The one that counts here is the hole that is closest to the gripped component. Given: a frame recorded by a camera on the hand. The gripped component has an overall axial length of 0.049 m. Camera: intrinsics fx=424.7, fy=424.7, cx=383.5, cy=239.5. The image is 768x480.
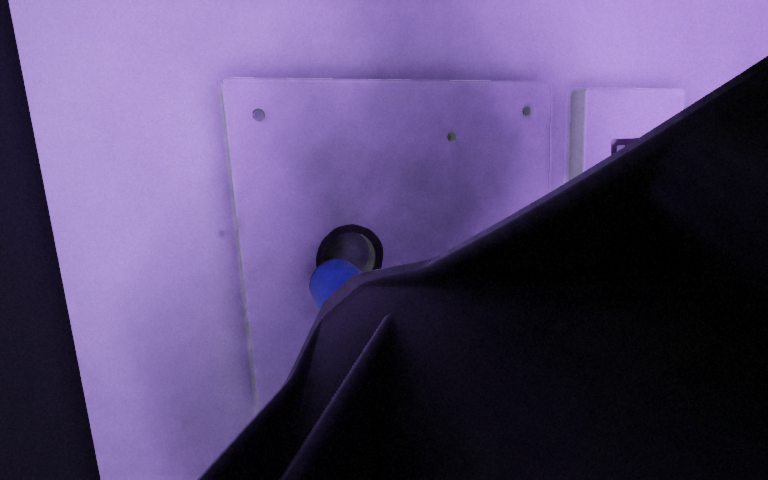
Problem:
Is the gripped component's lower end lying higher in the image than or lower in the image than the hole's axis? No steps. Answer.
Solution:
lower

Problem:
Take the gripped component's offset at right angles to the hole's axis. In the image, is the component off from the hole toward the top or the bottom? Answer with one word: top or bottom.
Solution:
bottom

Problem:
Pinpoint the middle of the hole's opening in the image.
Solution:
(350, 258)

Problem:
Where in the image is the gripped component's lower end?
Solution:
(335, 284)

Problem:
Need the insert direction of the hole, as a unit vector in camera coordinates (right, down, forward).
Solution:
[-0.32, -0.15, 0.94]

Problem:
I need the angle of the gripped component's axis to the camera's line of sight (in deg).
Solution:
19 degrees

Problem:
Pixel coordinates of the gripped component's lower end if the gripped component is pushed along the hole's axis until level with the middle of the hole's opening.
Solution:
(331, 279)
